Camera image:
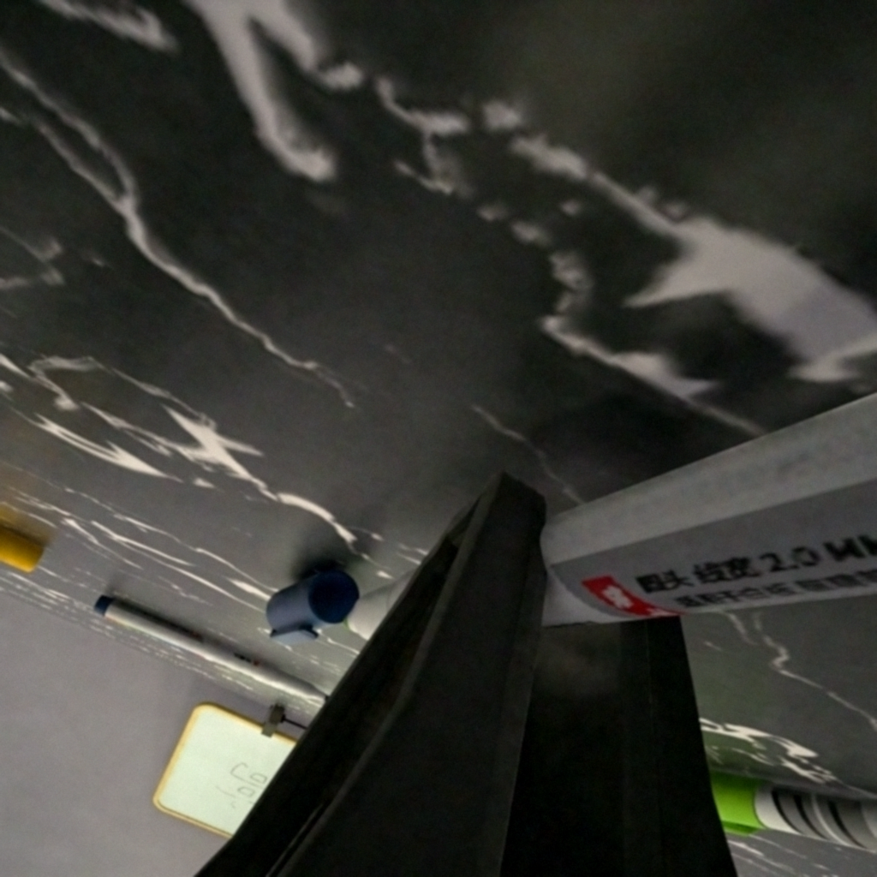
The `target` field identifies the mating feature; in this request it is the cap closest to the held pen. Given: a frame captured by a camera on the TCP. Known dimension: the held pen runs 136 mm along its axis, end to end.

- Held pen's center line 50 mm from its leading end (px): x=463, y=595
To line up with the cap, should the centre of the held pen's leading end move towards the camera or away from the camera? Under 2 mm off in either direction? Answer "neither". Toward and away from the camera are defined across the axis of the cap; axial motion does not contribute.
Away
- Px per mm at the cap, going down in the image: 5.1
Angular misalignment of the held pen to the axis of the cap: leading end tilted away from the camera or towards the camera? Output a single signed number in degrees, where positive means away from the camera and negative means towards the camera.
+1
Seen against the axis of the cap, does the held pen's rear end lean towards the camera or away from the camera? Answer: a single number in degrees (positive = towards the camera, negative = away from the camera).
+1
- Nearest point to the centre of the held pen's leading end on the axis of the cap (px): x=356, y=589
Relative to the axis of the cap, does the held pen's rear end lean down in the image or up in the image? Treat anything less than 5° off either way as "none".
none
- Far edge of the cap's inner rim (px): x=356, y=590
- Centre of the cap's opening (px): x=334, y=596
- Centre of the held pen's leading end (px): x=346, y=623
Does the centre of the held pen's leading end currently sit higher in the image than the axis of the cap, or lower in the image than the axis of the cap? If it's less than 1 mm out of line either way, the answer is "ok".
Lower
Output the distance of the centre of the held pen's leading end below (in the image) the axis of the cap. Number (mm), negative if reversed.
+5.4
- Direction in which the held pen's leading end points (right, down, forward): [-0.39, 0.29, 0.87]
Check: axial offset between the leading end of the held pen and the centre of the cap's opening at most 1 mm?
No
